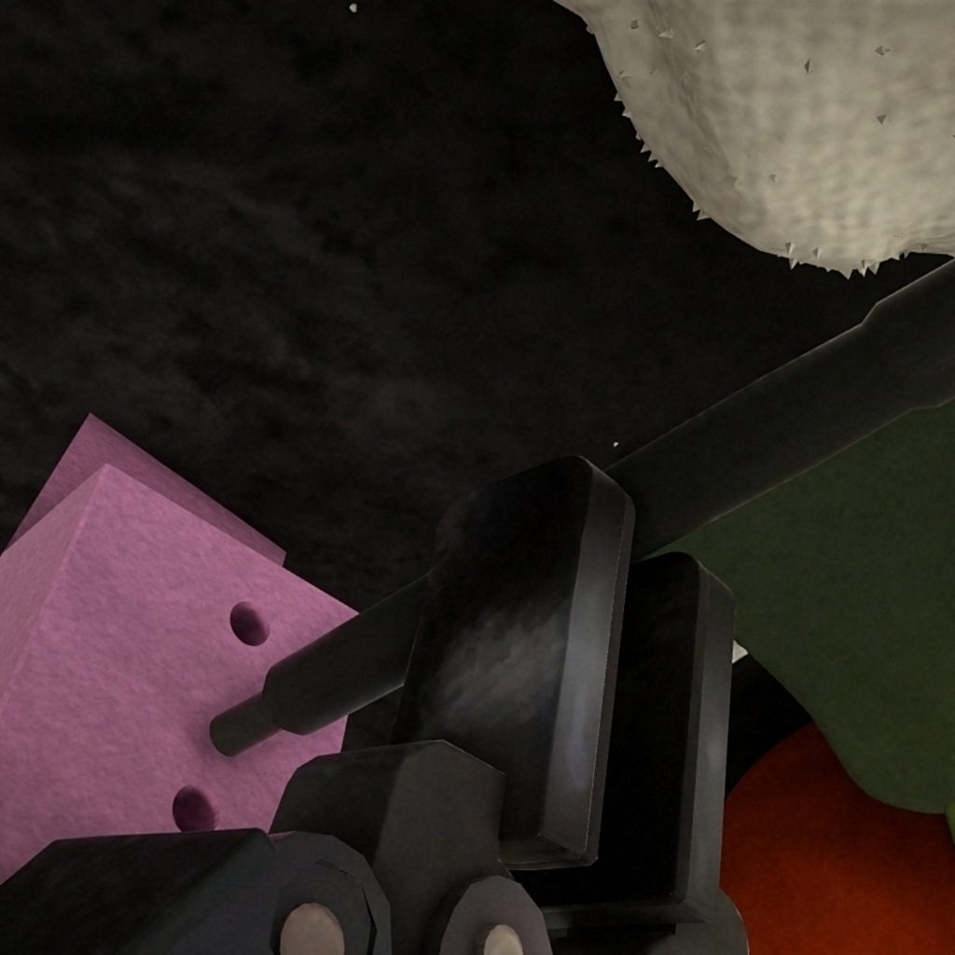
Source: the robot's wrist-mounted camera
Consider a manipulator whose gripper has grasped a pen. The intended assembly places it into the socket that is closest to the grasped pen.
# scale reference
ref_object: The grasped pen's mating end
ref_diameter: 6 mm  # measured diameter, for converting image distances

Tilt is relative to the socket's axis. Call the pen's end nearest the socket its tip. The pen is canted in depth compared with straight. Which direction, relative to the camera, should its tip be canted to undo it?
Away from the camera
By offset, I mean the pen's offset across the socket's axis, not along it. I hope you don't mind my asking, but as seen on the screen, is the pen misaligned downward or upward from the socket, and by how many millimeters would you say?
Upward, 7.0 mm
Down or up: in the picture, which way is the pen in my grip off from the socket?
up
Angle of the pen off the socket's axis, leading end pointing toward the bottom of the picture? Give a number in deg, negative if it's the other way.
2
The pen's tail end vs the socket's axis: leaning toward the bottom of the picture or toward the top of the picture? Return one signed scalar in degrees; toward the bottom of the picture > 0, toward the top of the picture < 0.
-2
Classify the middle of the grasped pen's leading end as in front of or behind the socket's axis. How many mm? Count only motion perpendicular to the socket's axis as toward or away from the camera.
5.0 mm behind
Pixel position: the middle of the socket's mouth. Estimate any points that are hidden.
(196,810)
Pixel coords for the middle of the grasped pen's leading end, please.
(227,735)
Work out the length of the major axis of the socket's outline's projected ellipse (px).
55
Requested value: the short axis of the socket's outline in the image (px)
47
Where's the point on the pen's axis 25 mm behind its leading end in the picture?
(361,660)
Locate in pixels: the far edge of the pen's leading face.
(242,728)
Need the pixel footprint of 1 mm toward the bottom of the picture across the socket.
7.8
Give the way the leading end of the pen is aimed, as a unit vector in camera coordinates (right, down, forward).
[-0.75, 0.47, 0.46]
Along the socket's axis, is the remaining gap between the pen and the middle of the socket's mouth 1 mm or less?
No
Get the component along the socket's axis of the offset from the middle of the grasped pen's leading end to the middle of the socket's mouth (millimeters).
5.6
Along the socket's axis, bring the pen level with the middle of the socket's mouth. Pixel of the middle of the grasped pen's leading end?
(204,747)
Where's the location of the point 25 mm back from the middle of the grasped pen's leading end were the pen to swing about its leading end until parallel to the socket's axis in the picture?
(345,674)
